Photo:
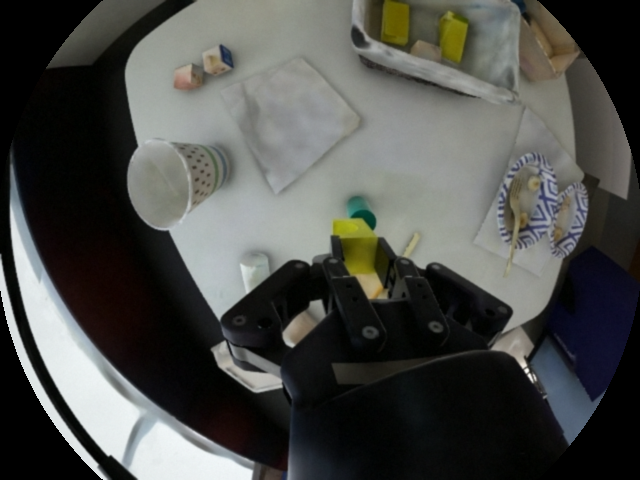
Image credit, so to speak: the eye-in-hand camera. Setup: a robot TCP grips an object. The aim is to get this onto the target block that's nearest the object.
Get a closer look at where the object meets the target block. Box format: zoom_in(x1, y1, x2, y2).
zoom_in(300, 180, 410, 290)
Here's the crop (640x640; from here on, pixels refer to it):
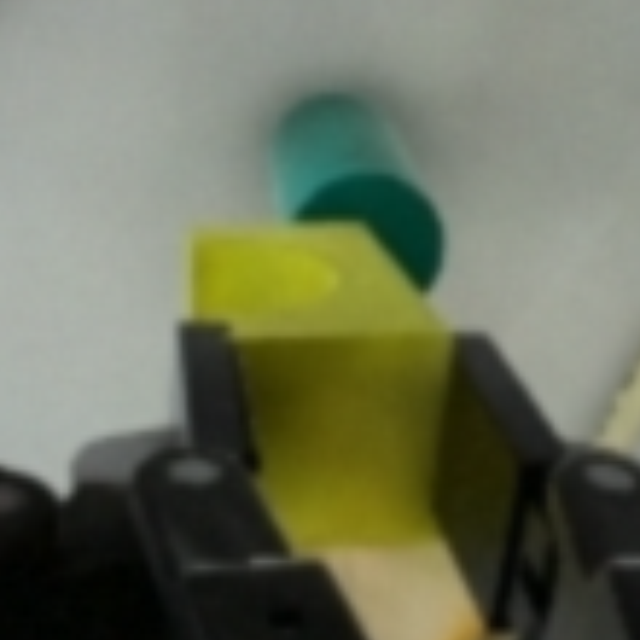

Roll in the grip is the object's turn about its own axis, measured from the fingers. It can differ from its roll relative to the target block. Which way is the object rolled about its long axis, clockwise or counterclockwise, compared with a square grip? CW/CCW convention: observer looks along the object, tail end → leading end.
counterclockwise

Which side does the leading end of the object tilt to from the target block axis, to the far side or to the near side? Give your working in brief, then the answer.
Leading end at [275, 308]
50 mm back along its center line: [322, 417]
If it were straight, that would be at [296, 454]
The difference has a component of 28.5 px to the near side
At about 6.6 px/mm, that's 28.5 / 6.6 = 4.3 mm
Its tail end leans asin(4.3 / 50) = 5° that way, so its leading end points to the far side
Final answer: far side

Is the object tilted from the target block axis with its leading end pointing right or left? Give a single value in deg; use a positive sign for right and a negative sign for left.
-5

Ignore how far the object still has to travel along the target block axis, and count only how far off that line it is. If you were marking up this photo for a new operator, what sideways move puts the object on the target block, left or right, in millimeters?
Right, 17.5 mm

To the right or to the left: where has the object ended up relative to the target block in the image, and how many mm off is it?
To the left, 17.5 mm

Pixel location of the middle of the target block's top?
[366, 251]

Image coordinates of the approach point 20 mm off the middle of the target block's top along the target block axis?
[381, 294]

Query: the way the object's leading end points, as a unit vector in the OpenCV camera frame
[-0.01, -0.32, 0.95]

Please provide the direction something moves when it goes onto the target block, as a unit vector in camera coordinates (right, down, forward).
[0.05, -0.42, 0.91]

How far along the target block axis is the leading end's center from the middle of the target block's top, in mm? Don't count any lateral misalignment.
Unclear from this far: about 8 to 31 mm. A closer look would help.

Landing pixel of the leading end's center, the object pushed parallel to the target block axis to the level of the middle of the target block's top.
[272, 284]
